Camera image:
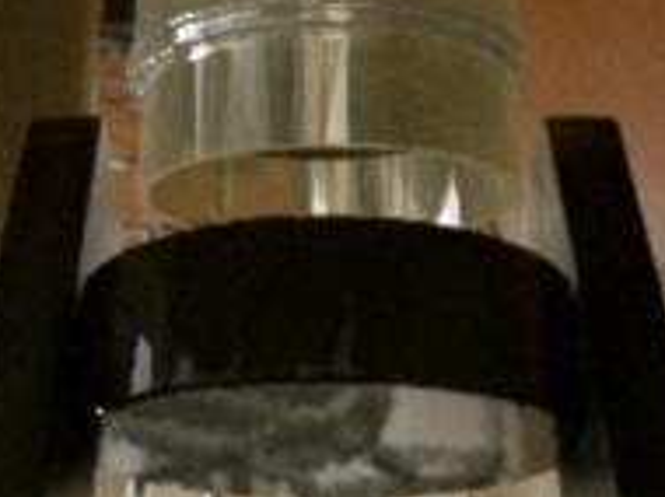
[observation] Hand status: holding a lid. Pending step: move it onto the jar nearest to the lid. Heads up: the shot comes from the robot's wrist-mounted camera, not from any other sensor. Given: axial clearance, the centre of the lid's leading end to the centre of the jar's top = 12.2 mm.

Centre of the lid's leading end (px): (326, 306)
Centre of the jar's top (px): (328, 200)
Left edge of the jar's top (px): (136, 202)
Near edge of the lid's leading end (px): (325, 212)
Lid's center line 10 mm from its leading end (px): (327, 423)
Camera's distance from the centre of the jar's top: 12.7 cm
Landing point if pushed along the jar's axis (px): (325, 175)
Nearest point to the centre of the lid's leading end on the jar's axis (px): (330, 323)
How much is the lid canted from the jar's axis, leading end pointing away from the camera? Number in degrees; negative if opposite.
8
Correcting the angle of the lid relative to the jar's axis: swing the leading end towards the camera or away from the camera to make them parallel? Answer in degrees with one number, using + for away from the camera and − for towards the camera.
-8
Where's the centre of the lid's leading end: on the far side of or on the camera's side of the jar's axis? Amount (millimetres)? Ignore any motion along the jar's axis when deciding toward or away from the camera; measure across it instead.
Camera's side, 9.7 mm
